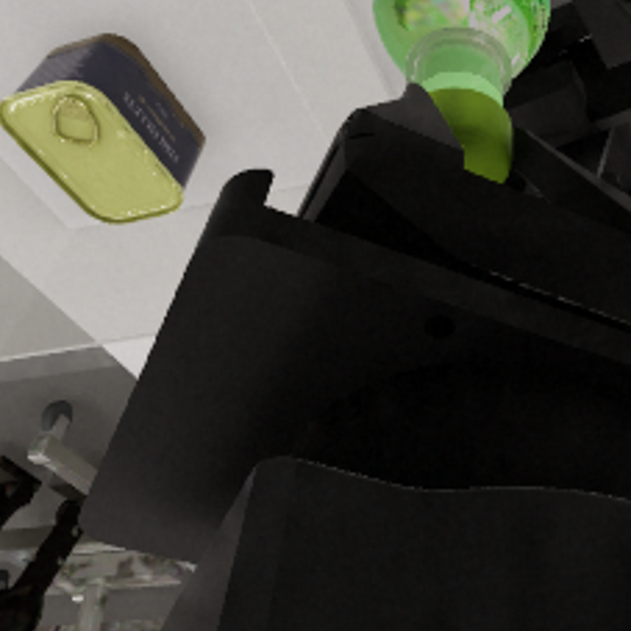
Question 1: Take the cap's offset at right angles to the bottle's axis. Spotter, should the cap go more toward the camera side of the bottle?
Yes
